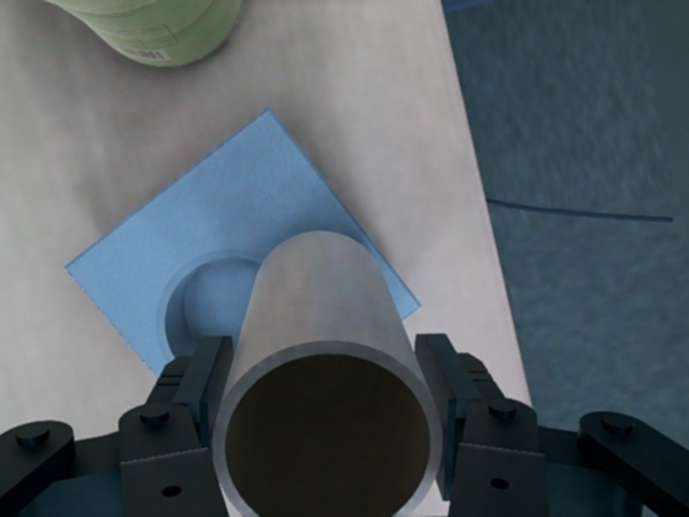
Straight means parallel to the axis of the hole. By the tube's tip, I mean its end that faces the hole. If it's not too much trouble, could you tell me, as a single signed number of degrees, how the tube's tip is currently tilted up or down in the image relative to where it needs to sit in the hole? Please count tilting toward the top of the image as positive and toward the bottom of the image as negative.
+8.5°
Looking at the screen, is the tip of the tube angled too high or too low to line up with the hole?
Too high
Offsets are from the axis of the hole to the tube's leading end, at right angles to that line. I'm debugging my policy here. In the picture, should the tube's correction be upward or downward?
Downward
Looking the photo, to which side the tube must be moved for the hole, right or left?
Left
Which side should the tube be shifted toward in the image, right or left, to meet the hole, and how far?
Left, 30.3 mm
